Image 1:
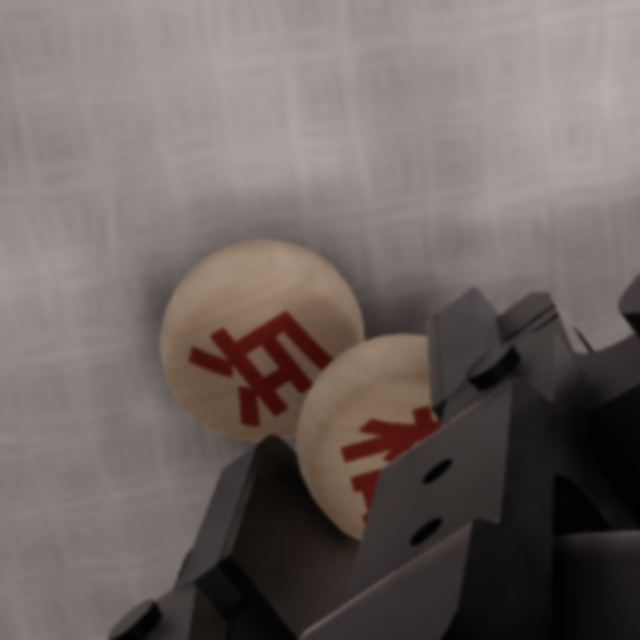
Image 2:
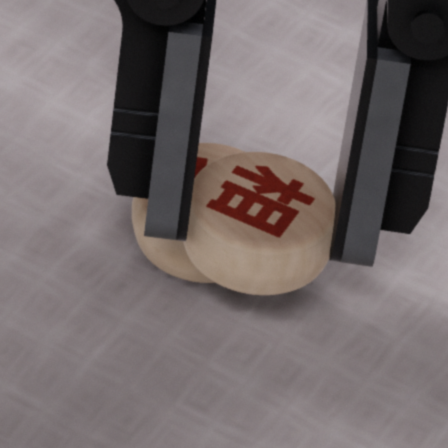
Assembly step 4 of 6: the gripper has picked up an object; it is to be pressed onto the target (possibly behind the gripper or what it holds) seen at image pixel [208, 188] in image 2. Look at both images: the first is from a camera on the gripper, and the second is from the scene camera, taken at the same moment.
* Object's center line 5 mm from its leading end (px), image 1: (402, 438)
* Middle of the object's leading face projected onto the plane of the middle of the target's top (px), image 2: (254, 259)
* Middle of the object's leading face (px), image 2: (255, 247)
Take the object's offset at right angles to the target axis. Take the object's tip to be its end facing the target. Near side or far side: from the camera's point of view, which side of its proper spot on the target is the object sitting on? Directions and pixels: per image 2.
Near side
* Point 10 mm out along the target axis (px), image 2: (212, 144)
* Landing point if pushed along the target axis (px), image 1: (394, 405)
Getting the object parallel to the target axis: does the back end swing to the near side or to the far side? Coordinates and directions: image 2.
Near side
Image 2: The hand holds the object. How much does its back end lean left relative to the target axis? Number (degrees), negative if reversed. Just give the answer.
-3
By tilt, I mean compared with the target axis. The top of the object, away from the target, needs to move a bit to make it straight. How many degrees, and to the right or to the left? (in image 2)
3° to the left
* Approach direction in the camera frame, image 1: [-0.15, -0.37, 0.92]
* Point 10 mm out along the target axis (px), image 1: (267, 409)
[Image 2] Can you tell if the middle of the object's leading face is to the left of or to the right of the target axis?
Right
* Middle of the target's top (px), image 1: (264, 363)
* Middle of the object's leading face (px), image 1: (396, 417)
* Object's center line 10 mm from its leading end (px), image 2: (262, 201)
